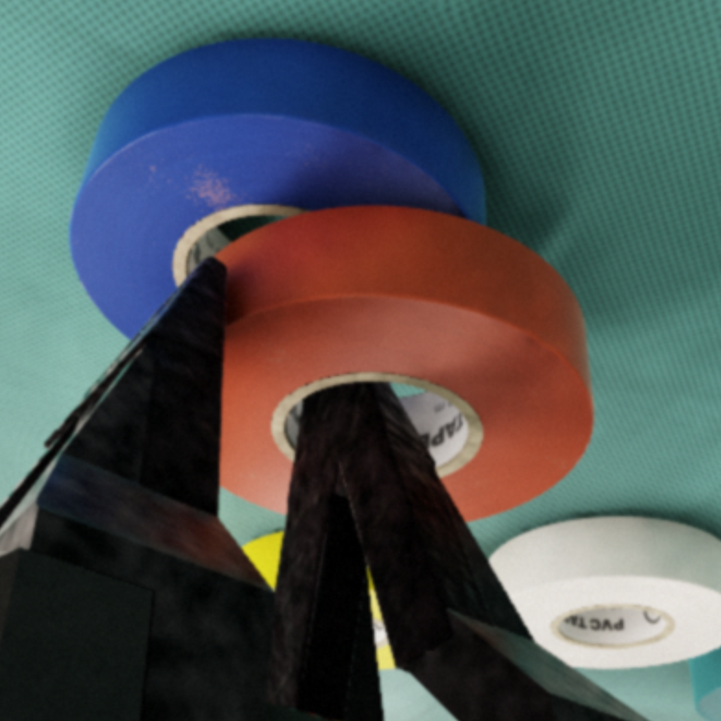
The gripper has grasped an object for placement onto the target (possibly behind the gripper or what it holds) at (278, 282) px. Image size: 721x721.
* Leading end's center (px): x=380, y=349
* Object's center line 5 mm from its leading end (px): x=379, y=371
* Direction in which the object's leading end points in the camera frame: [0.05, -0.82, 0.57]
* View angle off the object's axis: 52.6°
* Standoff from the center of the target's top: 2.4 mm
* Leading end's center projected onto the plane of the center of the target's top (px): x=381, y=339
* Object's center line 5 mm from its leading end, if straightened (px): x=379, y=371
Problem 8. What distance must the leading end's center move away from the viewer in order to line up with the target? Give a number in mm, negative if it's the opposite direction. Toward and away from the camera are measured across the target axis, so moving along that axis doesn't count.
-13.5
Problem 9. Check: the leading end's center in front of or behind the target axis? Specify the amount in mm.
Behind, 13.5 mm
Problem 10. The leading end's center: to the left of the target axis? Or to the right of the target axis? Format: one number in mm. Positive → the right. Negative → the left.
19.8
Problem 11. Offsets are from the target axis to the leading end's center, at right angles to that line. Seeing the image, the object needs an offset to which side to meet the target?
The left
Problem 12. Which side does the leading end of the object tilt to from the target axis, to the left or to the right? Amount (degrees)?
Left, 0.6°
